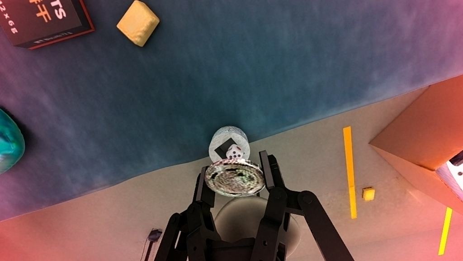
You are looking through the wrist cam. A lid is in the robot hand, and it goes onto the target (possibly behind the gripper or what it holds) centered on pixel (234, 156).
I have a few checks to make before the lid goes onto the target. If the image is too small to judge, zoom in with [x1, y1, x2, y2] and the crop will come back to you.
[190, 140, 290, 240]
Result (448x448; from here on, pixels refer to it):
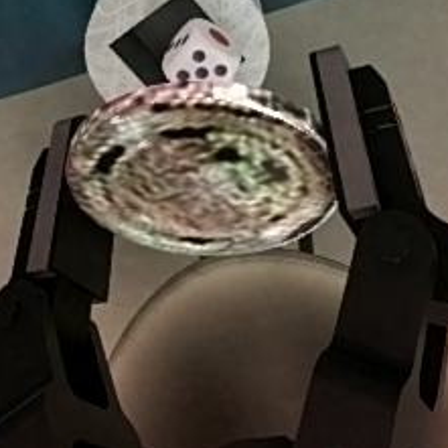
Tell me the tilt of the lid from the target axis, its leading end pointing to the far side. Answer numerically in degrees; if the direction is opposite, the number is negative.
-19.5
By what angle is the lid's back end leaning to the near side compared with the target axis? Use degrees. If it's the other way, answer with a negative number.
-19.5
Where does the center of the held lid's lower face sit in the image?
[204, 172]
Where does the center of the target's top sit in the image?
[201, 73]
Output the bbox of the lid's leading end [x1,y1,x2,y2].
[68, 81, 343, 241]
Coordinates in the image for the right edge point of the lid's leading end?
[342, 174]
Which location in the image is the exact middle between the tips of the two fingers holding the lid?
[205, 111]
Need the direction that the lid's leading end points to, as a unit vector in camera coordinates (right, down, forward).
[0.04, -0.61, 0.79]
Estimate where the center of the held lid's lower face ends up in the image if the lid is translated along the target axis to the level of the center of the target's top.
[202, 73]
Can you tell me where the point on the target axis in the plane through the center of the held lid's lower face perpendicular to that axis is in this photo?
[204, 171]
